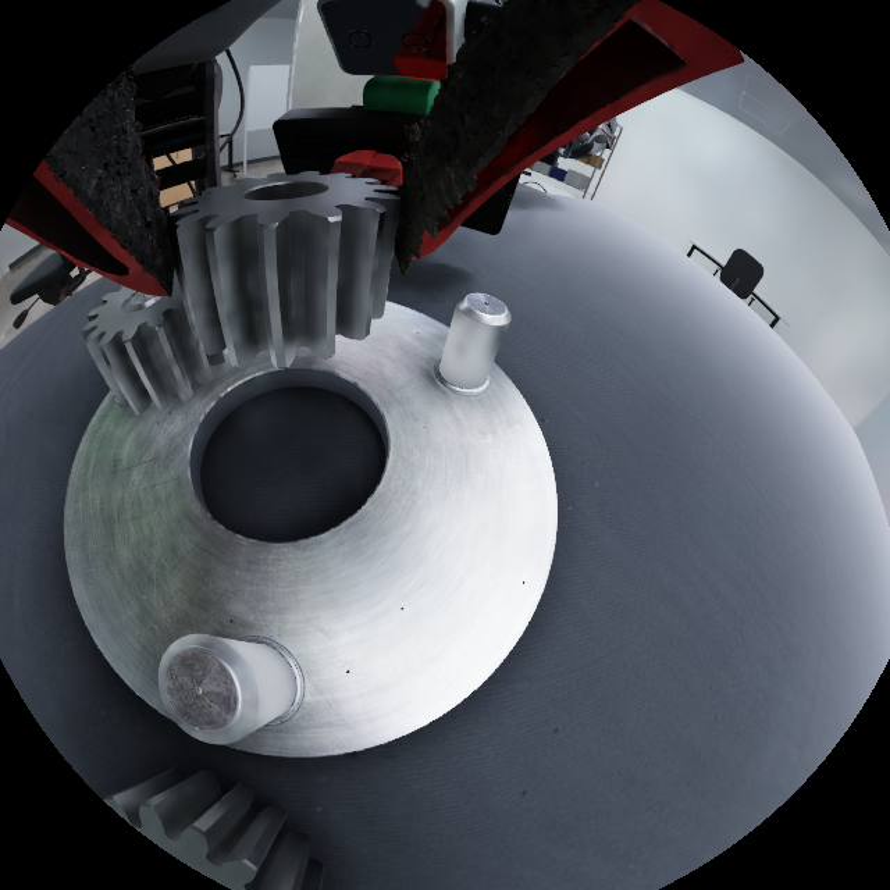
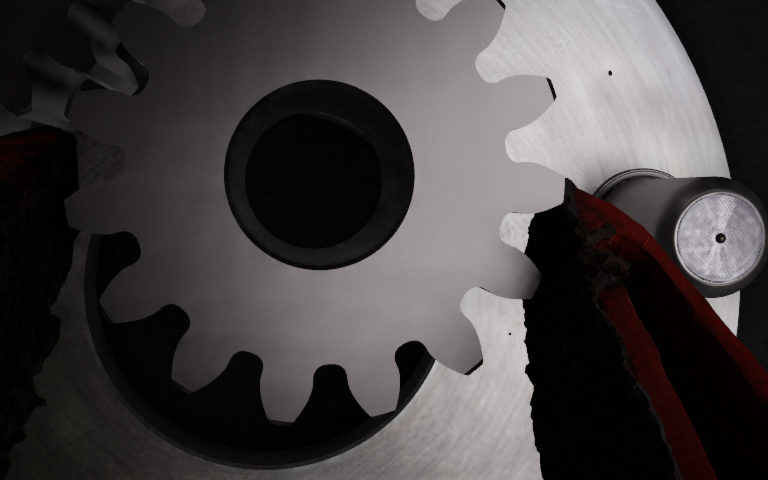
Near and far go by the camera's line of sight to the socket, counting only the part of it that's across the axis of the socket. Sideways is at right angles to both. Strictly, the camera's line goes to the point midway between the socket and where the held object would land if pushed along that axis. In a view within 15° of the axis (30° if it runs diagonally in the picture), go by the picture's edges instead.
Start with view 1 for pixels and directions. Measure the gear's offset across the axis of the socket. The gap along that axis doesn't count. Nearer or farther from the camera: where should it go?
nearer
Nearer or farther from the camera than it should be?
farther
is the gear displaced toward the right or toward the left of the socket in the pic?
toward the right
